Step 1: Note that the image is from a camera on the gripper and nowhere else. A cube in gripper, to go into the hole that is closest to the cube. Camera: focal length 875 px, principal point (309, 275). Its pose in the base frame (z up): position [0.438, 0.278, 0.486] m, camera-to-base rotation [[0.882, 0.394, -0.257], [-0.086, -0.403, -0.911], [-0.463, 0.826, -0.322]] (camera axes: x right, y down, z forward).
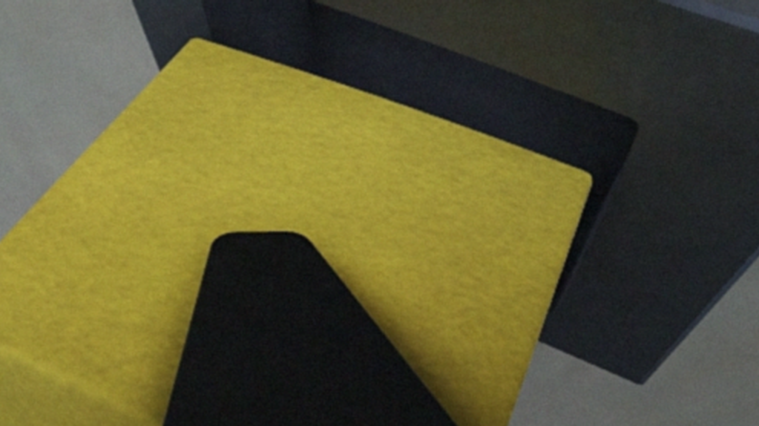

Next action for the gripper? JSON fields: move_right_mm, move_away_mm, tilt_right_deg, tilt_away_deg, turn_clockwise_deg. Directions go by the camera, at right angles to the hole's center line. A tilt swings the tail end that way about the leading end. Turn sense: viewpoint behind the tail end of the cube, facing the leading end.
{"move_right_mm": -0.4, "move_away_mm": -4.6, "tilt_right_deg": 0, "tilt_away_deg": 19, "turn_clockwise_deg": -2}
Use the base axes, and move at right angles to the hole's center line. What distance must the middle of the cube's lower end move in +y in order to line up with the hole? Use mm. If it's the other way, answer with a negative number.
5
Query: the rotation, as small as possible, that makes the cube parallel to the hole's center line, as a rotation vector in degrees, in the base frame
[19, -4, 0]
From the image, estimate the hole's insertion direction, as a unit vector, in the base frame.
[0.00, 0.00, -1.00]
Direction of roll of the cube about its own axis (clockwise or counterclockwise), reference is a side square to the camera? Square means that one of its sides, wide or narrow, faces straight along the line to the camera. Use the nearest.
counterclockwise
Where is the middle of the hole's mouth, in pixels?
(399, 164)
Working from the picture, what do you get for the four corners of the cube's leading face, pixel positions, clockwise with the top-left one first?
(190, 29), (603, 168), (489, 414), (197, 296)
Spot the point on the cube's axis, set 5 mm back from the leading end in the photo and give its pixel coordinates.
(347, 265)
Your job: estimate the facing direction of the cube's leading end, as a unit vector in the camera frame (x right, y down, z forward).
[0.40, -0.68, 0.61]
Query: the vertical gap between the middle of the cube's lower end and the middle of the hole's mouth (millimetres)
14 mm
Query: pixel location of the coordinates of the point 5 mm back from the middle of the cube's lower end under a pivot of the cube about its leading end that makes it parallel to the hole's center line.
(345, 270)
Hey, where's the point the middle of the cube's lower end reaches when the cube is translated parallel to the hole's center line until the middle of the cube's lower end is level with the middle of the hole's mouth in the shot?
(395, 177)
